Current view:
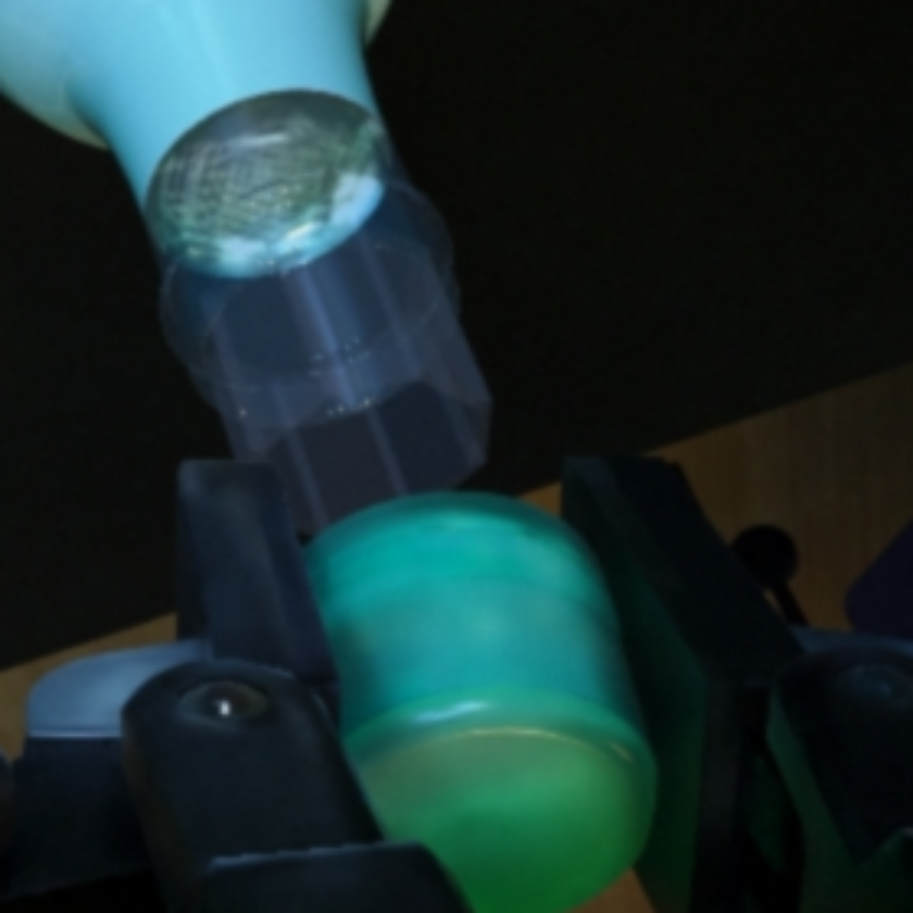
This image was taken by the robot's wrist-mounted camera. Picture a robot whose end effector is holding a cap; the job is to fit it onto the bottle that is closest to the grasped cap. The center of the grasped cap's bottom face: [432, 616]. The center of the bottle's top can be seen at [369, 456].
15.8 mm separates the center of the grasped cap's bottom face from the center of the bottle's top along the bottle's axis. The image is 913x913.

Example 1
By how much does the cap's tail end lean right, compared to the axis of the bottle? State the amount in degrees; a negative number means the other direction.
-6
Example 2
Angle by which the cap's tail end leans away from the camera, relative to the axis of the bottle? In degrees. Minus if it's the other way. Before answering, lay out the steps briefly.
If it were straight, the cap would be seen about 58° from end-on
It's seen about 46° from end-on
Its tail end leans 58 - 46 = 12° closer to the camera, so its leading end points farther from the camera
Final answer: -12
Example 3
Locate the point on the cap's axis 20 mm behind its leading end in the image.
[480, 827]
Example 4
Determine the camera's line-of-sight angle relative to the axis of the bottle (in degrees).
54°
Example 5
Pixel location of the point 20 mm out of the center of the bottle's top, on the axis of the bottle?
[447, 663]
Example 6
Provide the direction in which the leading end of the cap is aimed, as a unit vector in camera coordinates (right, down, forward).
[-0.01, -0.63, 0.77]
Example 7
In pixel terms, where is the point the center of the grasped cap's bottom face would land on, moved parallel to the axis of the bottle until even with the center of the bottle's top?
[372, 456]
